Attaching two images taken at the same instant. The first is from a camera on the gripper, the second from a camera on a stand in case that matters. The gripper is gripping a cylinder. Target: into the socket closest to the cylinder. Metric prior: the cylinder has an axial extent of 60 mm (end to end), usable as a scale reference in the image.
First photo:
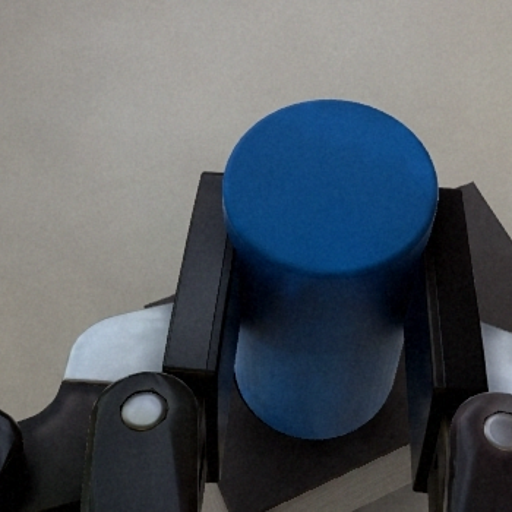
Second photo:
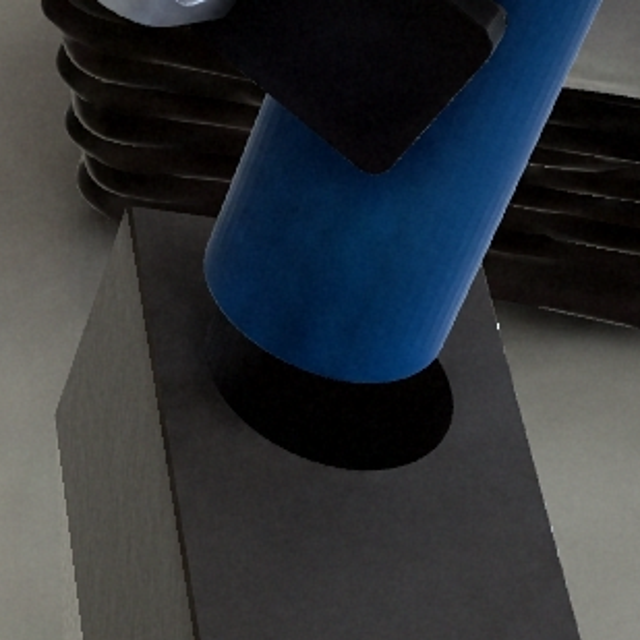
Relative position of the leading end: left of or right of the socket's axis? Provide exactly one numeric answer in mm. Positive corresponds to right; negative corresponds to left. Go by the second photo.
-3.9
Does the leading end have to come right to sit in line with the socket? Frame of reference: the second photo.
Yes
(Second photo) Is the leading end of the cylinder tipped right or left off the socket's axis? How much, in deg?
1° left
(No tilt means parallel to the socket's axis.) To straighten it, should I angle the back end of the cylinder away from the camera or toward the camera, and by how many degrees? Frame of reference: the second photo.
Toward the camera, 4 degrees
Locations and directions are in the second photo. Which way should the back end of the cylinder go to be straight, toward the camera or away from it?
Toward the camera, by 4°.
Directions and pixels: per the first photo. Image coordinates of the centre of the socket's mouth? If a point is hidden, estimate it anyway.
(311,361)
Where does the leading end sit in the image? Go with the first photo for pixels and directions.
(315,362)
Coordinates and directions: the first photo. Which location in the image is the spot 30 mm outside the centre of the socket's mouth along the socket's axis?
(330,290)
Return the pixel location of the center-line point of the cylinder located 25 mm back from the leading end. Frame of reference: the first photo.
(320,299)
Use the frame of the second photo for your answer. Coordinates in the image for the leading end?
(322,300)
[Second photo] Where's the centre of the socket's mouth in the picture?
(329,373)
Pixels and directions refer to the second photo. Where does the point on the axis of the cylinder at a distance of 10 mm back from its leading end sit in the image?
(352,231)
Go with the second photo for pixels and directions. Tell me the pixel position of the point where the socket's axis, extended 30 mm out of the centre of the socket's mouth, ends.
(413,175)
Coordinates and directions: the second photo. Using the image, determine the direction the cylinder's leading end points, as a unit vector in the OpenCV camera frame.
[-0.32, 0.72, 0.61]
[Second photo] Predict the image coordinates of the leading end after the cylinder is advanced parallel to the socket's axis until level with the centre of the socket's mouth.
(299,357)
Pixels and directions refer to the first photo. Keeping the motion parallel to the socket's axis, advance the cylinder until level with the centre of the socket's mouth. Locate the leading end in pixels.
(309,380)
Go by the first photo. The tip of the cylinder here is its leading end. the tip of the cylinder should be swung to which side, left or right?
left
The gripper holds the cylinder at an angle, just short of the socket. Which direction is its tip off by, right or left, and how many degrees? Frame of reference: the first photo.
Right, 4 degrees
